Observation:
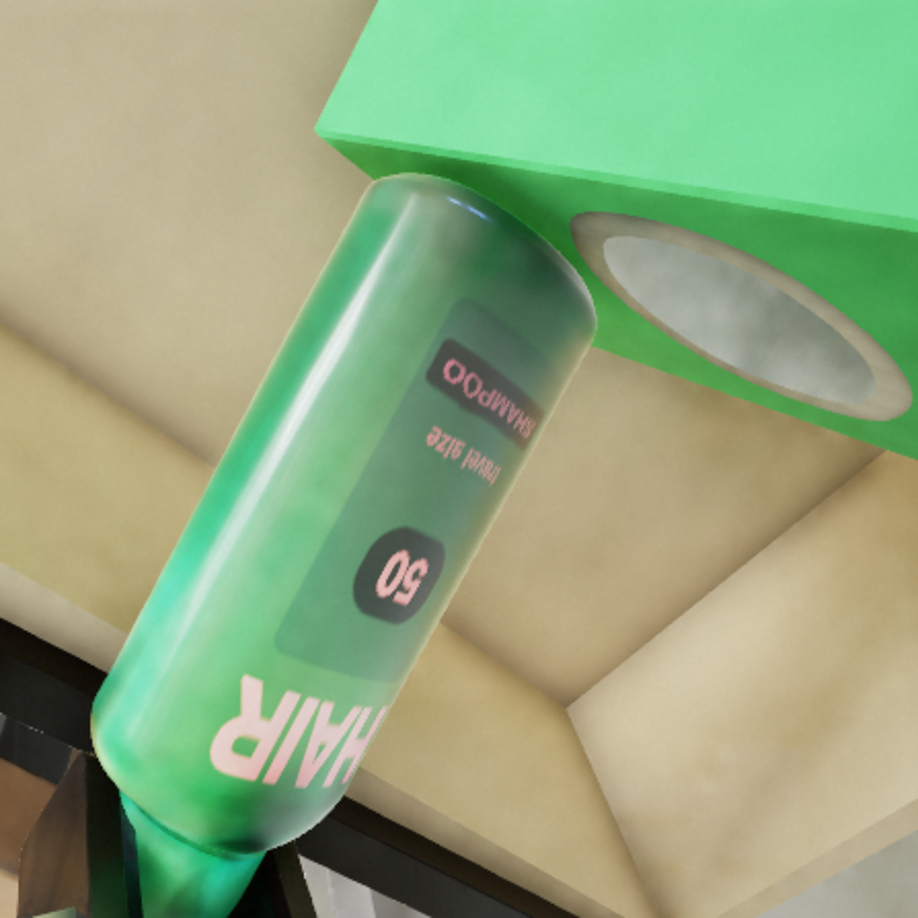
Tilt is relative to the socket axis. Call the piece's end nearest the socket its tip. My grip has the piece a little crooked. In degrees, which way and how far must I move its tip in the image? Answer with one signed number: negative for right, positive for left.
-2°
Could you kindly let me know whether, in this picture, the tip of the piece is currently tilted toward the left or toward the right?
The tip is tilted toward the left.
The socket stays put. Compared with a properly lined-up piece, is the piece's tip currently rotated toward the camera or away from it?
The tip is rotated 5° away from the camera.
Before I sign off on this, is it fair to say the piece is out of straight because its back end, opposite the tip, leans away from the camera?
No
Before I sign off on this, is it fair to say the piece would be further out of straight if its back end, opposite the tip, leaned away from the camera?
No
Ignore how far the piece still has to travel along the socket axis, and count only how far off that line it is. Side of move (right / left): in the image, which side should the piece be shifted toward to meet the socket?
Right
